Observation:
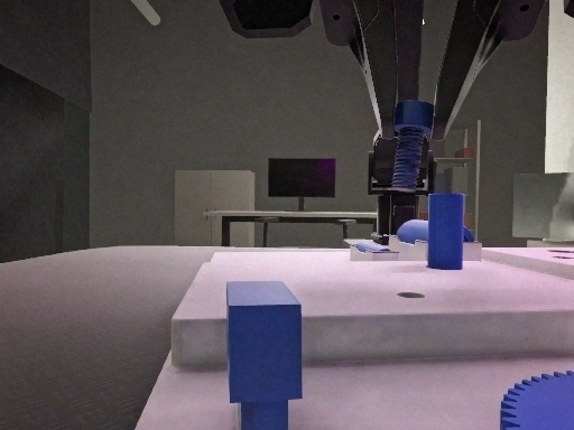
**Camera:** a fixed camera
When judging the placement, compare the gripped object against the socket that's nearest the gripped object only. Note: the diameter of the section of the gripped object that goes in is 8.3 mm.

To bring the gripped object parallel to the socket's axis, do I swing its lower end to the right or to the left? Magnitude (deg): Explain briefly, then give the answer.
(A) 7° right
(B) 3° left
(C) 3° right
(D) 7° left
Lower end at (403, 189)
20 mm back along its center line: (412, 130)
If it were straight, that would be at (404, 129)
The difference has a component of 8.0 px to the right
At about 3.15 px/mm, that's 8.0 / 3.15 = 2.5 mm
Its rear end leans asin(2.5 / 20) = 7° that way, so its lower end points to the left
Answer: A
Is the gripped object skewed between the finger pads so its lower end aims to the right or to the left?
Left
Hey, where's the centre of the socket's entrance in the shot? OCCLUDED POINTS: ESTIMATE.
(411, 294)
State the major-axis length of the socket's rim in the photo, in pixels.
28
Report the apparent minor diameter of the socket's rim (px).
5
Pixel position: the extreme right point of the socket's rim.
(425, 295)
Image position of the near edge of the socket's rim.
(411, 297)
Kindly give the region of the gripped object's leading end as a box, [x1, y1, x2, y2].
[390, 187, 416, 192]
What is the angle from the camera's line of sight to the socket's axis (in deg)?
78
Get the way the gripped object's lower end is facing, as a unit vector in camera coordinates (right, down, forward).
[-0.16, 0.99, -0.04]
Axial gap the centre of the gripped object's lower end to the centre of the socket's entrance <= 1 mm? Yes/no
No
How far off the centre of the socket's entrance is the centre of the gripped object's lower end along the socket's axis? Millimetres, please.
35.2 mm
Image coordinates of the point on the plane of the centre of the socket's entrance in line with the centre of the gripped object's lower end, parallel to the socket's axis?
(401, 295)
